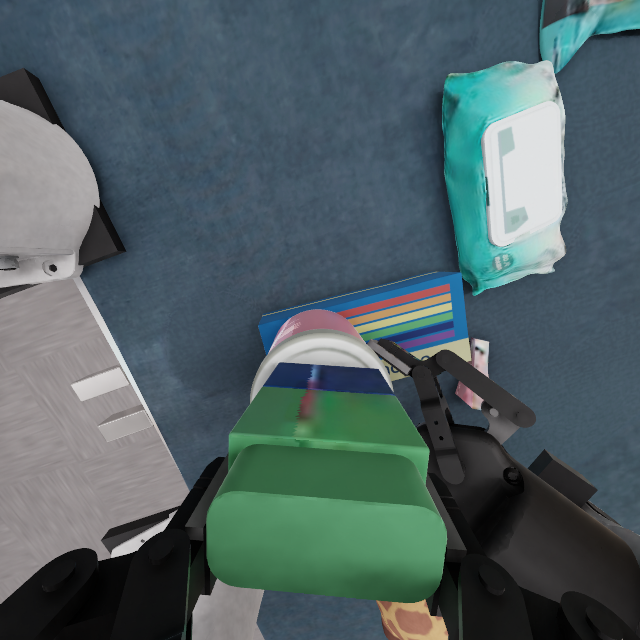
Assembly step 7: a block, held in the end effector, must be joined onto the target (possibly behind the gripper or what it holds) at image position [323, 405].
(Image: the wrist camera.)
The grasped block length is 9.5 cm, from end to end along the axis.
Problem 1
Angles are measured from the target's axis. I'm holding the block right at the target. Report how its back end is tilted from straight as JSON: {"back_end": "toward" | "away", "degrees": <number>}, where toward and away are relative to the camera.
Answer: {"back_end": "toward", "degrees": 6}
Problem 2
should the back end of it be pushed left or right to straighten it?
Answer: right
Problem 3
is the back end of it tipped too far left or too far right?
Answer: left
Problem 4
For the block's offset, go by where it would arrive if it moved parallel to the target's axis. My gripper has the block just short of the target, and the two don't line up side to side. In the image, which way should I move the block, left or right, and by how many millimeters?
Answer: Left, 1.2 mm
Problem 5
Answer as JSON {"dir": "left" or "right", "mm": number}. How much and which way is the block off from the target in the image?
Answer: {"dir": "right", "mm": 1.2}
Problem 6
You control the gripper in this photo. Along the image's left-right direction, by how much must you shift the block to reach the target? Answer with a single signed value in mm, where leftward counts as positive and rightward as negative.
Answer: +1.2 mm
